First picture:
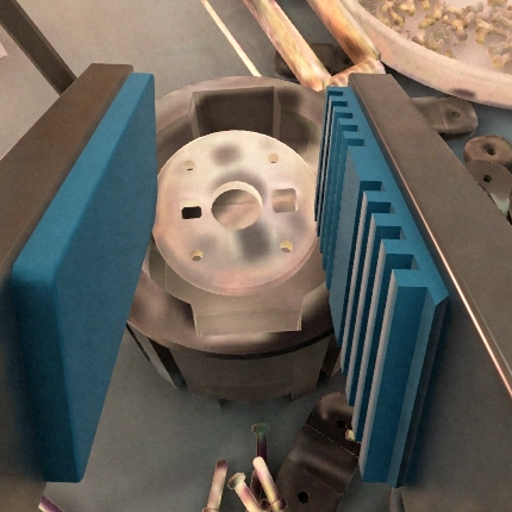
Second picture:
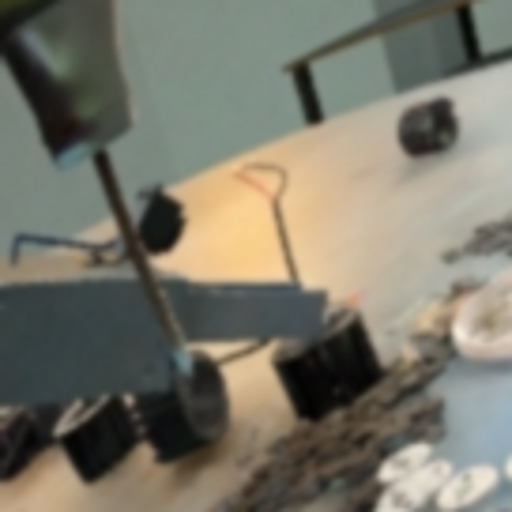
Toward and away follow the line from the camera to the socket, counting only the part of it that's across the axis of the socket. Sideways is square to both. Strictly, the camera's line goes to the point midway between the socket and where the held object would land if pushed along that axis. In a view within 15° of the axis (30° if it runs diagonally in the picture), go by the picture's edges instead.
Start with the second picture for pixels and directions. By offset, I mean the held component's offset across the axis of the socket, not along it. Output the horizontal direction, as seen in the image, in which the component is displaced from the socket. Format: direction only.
left

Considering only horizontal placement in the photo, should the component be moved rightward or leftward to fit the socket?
It should be moved rightward.

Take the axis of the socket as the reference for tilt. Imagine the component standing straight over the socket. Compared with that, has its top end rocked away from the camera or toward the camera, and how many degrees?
Toward the camera, 5 degrees.

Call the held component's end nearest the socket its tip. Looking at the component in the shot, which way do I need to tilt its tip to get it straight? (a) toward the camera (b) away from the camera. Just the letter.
a

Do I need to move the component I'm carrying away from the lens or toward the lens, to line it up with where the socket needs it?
I need to move it away from the lens.

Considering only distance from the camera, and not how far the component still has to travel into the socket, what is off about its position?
It is too close to the camera

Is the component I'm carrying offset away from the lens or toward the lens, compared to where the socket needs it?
It's offset toward the lens.

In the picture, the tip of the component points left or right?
right
